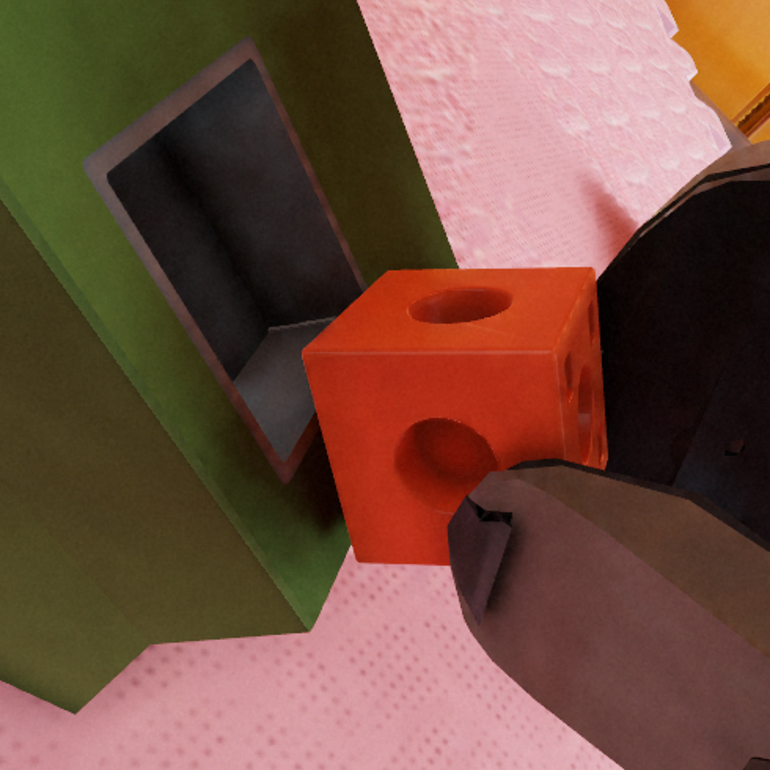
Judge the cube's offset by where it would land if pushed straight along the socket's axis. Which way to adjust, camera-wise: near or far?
Near.

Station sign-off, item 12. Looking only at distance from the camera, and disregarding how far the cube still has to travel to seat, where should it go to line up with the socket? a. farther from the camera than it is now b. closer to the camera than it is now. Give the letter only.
b

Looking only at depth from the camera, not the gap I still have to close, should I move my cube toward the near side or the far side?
Toward the near side.

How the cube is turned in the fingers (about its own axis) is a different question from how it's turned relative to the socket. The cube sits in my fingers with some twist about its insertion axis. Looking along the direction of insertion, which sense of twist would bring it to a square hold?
Counterclockwise

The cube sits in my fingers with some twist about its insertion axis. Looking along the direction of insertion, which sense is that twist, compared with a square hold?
Clockwise

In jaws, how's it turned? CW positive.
+7°

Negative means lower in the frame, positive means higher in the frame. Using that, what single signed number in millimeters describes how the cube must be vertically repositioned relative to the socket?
+13.9 mm

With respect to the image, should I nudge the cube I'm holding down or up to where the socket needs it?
up

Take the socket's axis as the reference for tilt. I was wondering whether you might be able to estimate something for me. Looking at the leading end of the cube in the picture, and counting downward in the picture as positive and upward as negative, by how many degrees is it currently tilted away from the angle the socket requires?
-8°

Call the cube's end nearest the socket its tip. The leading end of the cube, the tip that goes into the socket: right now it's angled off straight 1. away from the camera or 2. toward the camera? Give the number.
2

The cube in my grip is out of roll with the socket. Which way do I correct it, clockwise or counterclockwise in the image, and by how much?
Counterclockwise, by 10°.
